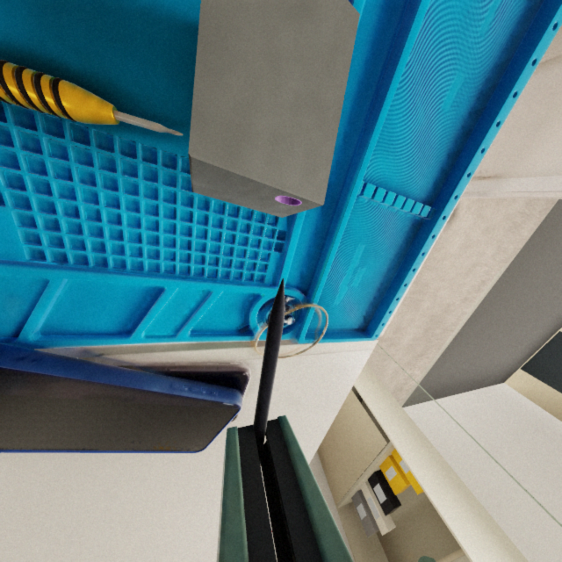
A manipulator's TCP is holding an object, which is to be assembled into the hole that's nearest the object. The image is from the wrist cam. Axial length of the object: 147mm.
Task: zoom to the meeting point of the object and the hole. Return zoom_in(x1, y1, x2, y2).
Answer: zoom_in(150, 180, 400, 430)
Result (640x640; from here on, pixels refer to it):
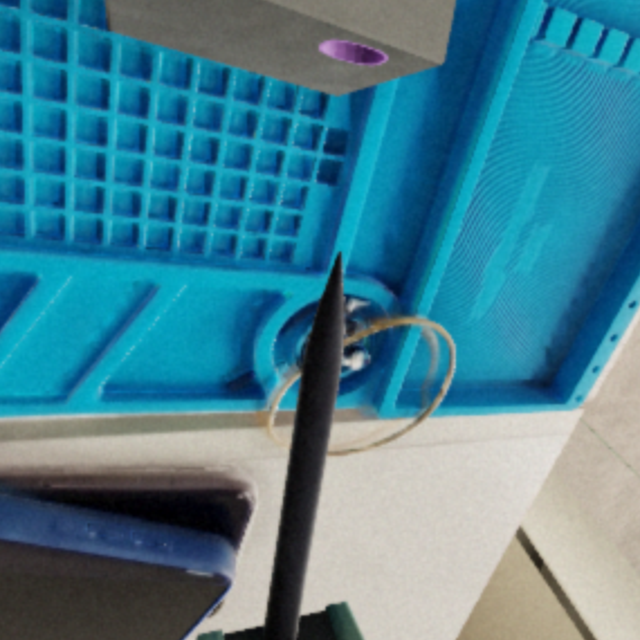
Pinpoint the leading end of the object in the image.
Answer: (340, 251)
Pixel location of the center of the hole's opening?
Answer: (353, 53)
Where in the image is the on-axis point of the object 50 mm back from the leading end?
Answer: (296, 526)
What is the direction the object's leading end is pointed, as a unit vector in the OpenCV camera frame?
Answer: [0.15, -0.97, -0.21]
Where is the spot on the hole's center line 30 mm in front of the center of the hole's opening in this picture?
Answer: (319, 262)
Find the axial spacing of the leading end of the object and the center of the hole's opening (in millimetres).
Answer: 28.1 mm
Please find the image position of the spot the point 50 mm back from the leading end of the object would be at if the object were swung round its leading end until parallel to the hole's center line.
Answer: (291, 542)
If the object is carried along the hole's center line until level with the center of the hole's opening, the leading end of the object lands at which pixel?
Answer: (372, 60)
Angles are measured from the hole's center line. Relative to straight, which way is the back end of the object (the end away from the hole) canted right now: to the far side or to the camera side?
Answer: Far side
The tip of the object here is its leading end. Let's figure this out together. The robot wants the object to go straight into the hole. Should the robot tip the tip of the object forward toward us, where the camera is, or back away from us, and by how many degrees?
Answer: Back away from us, 4 degrees.
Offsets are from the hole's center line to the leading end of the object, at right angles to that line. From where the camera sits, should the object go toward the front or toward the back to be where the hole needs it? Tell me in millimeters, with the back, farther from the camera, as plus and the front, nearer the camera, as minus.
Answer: -1.7 mm
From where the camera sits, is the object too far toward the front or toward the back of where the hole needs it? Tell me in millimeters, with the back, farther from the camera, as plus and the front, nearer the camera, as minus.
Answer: +1.7 mm
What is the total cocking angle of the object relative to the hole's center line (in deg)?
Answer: 4°
